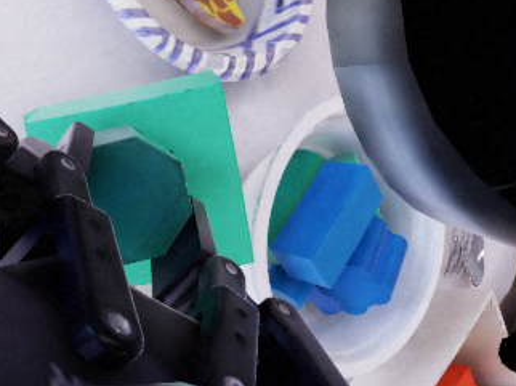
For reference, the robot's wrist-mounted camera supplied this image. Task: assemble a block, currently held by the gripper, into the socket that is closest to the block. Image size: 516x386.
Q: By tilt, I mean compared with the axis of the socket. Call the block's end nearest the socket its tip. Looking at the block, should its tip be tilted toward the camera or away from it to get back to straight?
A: toward
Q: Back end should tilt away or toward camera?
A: away
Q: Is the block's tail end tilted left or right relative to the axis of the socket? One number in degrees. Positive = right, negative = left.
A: 6
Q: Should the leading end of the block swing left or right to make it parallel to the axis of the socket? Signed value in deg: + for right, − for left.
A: 6
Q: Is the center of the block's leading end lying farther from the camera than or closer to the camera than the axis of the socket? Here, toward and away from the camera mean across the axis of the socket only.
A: closer
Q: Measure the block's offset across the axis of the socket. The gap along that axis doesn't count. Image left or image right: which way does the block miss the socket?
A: Image left
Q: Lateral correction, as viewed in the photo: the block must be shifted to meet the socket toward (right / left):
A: Right
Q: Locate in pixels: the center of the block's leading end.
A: [117, 180]
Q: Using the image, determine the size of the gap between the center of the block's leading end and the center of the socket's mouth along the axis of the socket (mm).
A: 6
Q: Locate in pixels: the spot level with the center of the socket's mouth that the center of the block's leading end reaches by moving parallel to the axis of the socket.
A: [118, 175]
